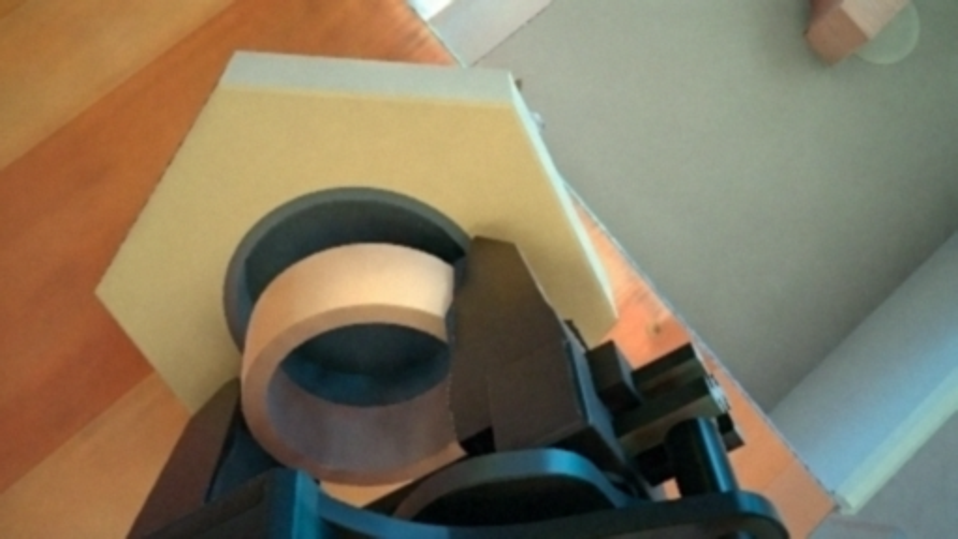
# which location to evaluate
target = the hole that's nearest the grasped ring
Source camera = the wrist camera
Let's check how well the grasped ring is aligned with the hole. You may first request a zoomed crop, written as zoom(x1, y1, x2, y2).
zoom(90, 59, 570, 539)
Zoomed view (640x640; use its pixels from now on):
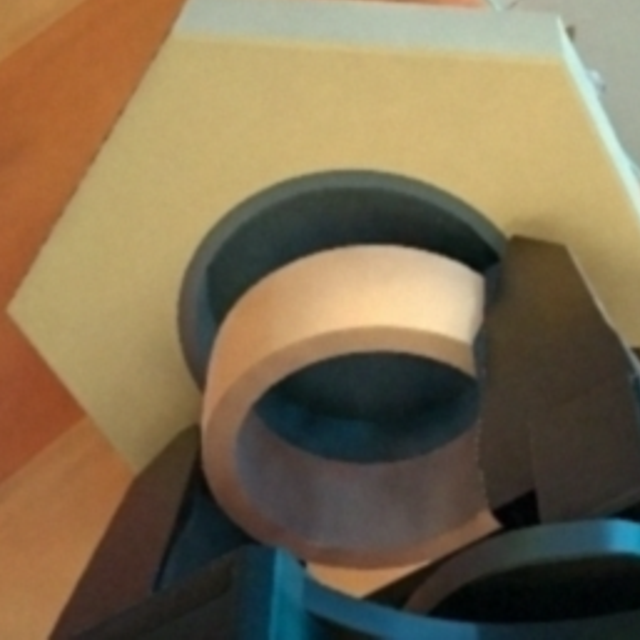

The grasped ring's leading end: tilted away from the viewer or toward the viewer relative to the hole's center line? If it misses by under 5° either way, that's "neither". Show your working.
If it were straight, the grasped ring would be seen about 35° from end-on
It's seen about 42° from end-on
Its tail end leans 42 - 35 = 7° away from the viewer, so its leading end points toward the viewer
Final answer: toward

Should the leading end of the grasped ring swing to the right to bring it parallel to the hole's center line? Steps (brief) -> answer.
Leading end at (373, 371)
10 mm back along its center line: (375, 427)
If it were straight, that would be at (368, 419)
The difference has a component of 7.9 px to the right
At about 8.37 px/mm, that's 7.9 / 8.37 = 0.9 mm
Its tail end leans asin(0.9 / 10) = 5° that way, so its leading end points to the left
Final answer: yes

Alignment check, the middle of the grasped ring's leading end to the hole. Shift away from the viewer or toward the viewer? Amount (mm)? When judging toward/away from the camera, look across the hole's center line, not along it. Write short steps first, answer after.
Leading end at (373, 371), hole at (360, 332)
Gap along the axis ≈ 5.2 mm
Pushed straight in, it lands at (375, 348)
Its miss has a component of 14.4 px away from the viewer
Scale that way ≈ 6.5 px/mm
Offset = 14.4 / 6.5 = 2.2 mm
Final answer: toward, 2.2 mm
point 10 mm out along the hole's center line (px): (354, 377)
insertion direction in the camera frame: [-0.03, -0.51, 0.86]
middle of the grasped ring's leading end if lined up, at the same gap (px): (357, 355)
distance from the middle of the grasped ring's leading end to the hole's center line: 3.1 mm
